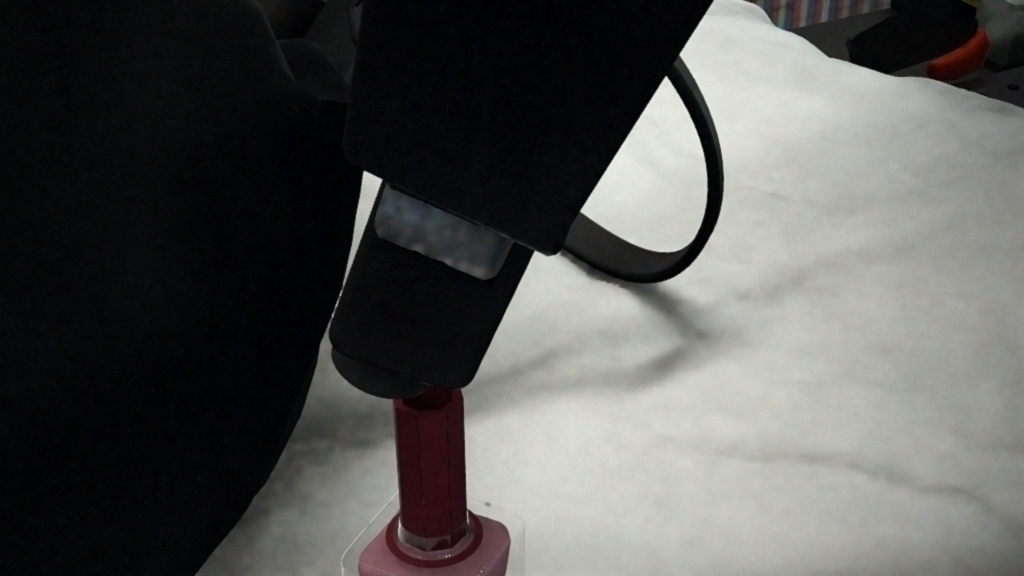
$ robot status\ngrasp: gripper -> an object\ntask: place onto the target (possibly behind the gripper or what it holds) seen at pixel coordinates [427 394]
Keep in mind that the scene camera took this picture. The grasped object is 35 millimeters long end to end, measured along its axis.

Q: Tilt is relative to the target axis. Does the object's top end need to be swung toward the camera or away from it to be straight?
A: The top end needs to be swung away from the camera.

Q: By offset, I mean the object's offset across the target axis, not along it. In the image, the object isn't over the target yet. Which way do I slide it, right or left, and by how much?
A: Right, 7.3 mm

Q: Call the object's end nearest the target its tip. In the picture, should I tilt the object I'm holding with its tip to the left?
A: No

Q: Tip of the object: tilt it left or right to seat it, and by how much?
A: Right by 19°

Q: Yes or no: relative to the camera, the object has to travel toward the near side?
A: No

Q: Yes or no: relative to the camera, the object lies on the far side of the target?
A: No

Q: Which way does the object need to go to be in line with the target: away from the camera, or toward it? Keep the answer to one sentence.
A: It needs to go away from the camera.
